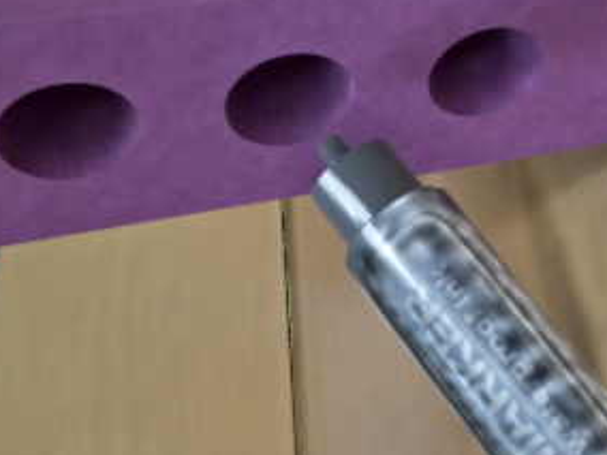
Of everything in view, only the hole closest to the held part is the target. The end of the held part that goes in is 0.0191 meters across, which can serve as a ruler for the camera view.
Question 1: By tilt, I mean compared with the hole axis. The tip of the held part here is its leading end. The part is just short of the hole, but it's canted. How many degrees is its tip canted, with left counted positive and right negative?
+20°
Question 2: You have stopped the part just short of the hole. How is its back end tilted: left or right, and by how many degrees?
Right, 20°
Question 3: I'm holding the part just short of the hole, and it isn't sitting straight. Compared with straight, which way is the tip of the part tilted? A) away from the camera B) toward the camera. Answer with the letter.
B
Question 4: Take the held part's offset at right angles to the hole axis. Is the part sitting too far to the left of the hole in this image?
No
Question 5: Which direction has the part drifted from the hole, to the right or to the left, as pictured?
It has drifted to the right.
